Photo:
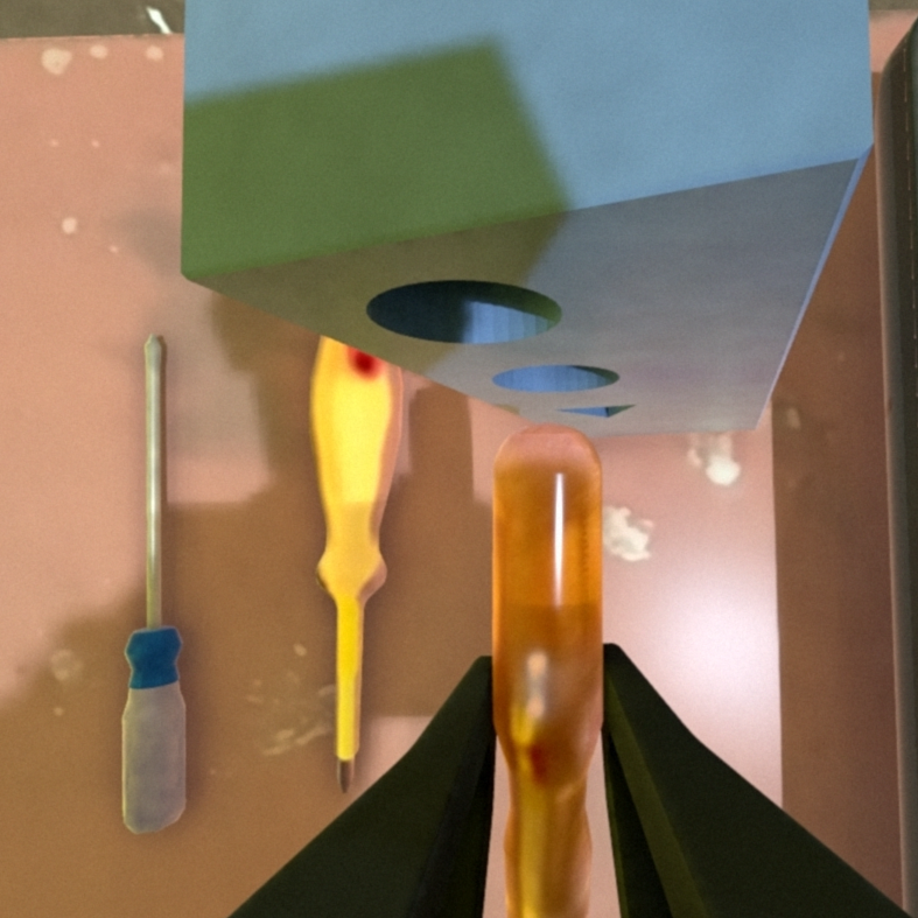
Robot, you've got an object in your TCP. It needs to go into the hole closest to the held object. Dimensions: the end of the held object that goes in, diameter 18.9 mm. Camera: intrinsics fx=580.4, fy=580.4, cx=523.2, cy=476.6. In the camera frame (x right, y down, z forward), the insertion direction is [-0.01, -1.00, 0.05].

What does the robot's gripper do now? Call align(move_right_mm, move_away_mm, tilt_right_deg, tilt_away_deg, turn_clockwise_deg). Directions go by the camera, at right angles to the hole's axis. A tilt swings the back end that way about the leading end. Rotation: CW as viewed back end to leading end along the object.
align(1.5, 2.4, 1, -7, 0)
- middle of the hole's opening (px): (555, 380)
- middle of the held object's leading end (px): (547, 422)
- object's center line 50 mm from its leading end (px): (547, 703)
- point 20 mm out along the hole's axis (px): (556, 493)
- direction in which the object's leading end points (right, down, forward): [0.00, -1.00, -0.08]
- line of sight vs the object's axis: 89°
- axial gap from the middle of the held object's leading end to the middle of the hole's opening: 8 mm
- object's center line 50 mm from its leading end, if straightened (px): (550, 718)
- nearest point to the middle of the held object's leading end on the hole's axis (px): (556, 423)
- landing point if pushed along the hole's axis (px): (546, 377)
